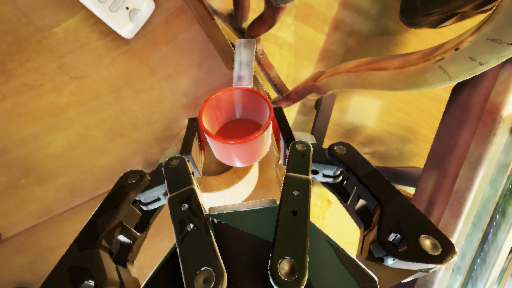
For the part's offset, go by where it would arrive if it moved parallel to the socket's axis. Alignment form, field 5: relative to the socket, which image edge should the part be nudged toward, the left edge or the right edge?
Left edge
